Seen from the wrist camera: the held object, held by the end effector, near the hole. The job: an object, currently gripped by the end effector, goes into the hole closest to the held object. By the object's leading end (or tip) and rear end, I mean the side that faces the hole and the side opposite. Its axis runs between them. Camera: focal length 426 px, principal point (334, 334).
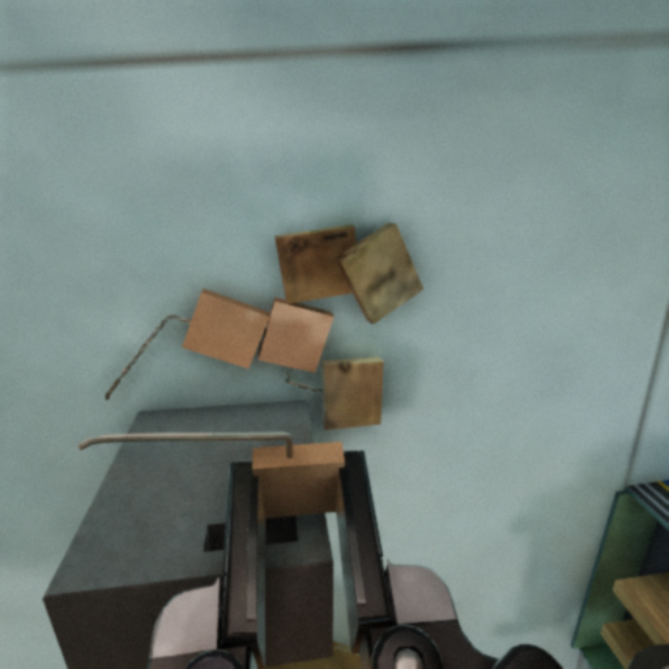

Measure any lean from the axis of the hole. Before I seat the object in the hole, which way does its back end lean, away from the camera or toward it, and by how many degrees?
Toward the camera, by 20 degrees.
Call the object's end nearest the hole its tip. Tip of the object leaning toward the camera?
No
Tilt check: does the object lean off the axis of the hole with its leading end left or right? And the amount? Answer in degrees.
2° right
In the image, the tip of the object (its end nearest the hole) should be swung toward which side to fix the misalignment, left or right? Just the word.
left
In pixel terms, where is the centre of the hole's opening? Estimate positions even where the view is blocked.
(252, 532)
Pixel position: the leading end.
(300, 505)
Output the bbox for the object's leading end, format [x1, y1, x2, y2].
[260, 492, 339, 518]
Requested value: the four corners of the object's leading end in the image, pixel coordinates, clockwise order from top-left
(260, 498), (337, 492), (339, 511), (260, 518)
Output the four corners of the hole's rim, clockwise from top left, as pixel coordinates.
(207, 524), (296, 515), (298, 541), (202, 552)
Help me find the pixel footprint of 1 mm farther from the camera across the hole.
3.0
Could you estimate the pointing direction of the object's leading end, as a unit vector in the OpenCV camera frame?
[-0.04, 0.74, 0.67]
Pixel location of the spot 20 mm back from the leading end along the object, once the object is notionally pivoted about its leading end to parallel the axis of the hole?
(298, 443)
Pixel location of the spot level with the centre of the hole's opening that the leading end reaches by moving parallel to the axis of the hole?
(300, 523)
